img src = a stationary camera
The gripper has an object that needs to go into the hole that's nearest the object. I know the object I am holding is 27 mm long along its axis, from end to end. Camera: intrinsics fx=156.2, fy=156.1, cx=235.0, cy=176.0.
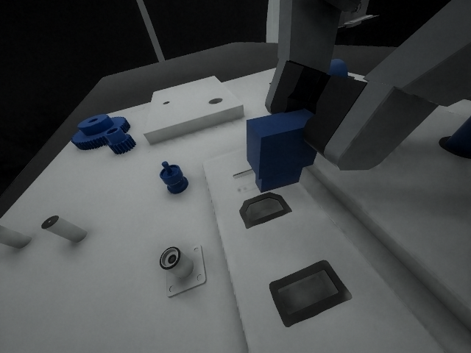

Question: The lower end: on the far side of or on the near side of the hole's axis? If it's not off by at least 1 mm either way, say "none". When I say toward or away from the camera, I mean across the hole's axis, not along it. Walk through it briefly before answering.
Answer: Lower end at (275, 181), hole at (263, 207)
Gap along the axis ≈ 18.6 mm
Pushed straight in, it lands at (274, 205)
Its miss has a component of 2.7 px to the far side
Scale that way ≈ 1.67 px/mm
Offset = 2.7 / 1.67 = 1.6 mm
So: far side

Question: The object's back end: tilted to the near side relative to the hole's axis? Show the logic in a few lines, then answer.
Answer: Lower end at (275, 181)
20 mm back along its center line: (281, 140)
If it were straight, that would be at (276, 141)
The difference has a component of 1.6 px to the far side
At about 1.7 px/mm, that's 1.6 / 1.7 = 0.9 mm
Its back end leans asin(0.9 / 20) = 3° that way, so its lower end points to the near side
So: no

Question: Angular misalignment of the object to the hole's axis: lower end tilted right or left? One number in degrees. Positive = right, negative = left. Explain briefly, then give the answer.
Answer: Lower end at (275, 181)
20 mm back along its center line: (281, 140)
If it were straight, that would be at (276, 141)
The difference has a component of 5.3 px right
At about 3.07 px/mm, that's 5.3 / 3.07 = 1.7 mm
Its back end leans asin(1.7 / 20) = 5° that way, so its lower end points left
So: -5
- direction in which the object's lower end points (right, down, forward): [0.07, 0.72, 0.69]
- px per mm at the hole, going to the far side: 1.7
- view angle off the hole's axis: 32 degrees
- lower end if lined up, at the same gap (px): (261, 184)
